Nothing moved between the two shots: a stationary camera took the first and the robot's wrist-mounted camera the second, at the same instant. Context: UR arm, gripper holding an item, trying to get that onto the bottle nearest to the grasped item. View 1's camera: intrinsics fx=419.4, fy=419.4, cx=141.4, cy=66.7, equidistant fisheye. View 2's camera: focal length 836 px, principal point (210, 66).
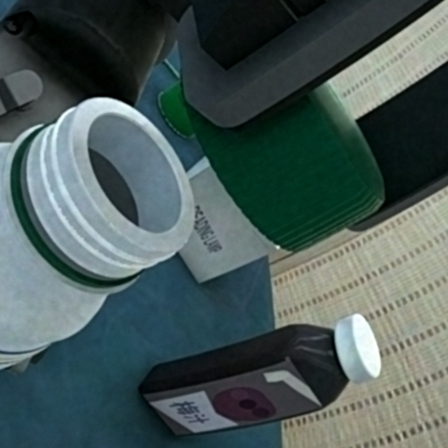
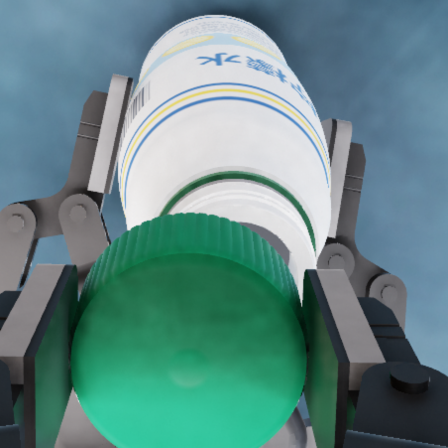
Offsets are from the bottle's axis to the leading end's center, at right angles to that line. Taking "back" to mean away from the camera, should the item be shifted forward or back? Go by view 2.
back

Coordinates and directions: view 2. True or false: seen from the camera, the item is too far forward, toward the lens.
True

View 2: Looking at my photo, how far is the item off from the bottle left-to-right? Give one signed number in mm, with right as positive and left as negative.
-9.6 mm
